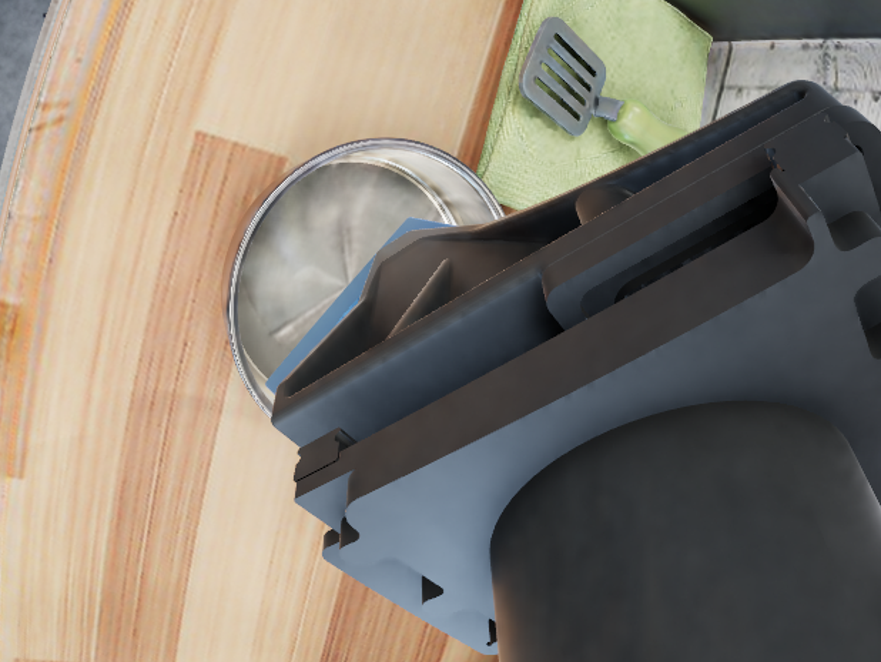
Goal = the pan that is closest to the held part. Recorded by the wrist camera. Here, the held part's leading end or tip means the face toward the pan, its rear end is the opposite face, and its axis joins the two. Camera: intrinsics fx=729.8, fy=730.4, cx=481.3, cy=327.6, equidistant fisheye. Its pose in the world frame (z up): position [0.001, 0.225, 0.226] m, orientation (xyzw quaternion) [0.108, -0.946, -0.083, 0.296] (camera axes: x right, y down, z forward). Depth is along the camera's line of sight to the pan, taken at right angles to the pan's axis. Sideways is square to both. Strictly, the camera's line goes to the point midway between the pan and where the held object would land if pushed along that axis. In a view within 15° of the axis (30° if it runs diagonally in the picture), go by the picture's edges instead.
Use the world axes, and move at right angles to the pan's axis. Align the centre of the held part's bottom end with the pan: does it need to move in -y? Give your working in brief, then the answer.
Move down in the image ≈ -9.7 mm, along [0.24, 0.97, 0.00]
Move away from the camera ≈ 10.0 mm, along [-0.97, 0.24, 0.00]
y: -9.7 × 0.97 + 10.0 × 0.24 = -7.0 mm
Answer: yes

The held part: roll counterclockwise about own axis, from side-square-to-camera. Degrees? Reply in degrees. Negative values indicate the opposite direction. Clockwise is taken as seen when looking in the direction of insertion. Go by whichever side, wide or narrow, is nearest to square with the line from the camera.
-15

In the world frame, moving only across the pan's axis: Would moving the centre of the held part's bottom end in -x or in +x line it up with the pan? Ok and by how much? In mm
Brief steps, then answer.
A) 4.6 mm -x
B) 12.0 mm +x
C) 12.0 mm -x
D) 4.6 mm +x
Move down in the image ≈ -9.7 mm, along [0.24, 0.97, 0.00]
Move away from the camera ≈ 10.0 mm, along [-0.97, 0.24, 0.00]
x: -9.7 × 0.24 + 10.0 × -0.97 = -12.0 mm
Answer: C

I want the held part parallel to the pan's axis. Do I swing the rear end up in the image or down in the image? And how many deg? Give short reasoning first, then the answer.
Leading end at [371, 331]
10 mm back along its center line: [387, 340]
If it were straight, that would be at [387, 340]
The difference has a component of 0.4 px up in the image
At about 3.8 px/mm, that's 0.4 / 3.8 = 0.1 mm
Its rear end leans asin(0.1 / 10) = 1° that way, so its leading end points down in the image
Answer: down, 1°

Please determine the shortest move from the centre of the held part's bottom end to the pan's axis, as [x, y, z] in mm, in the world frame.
[-12.0, -7.0, 0.0]

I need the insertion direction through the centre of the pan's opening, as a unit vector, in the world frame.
[0.00, 0.00, -1.00]

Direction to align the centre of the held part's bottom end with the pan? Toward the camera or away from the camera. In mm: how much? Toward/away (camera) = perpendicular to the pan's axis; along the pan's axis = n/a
away, 10.0 mm

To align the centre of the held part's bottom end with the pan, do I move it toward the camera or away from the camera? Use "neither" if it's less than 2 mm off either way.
away
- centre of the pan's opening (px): [387, 302]
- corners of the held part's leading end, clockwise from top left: [408, 215], [469, 285], [337, 445], [262, 383]
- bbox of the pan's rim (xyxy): [236, 146, 514, 448]
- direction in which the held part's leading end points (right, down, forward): [-0.56, -0.22, 0.80]
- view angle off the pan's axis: 28°
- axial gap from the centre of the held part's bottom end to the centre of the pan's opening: 17.5 mm
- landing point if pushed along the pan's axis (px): [347, 318]
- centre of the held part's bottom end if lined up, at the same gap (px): [414, 314]
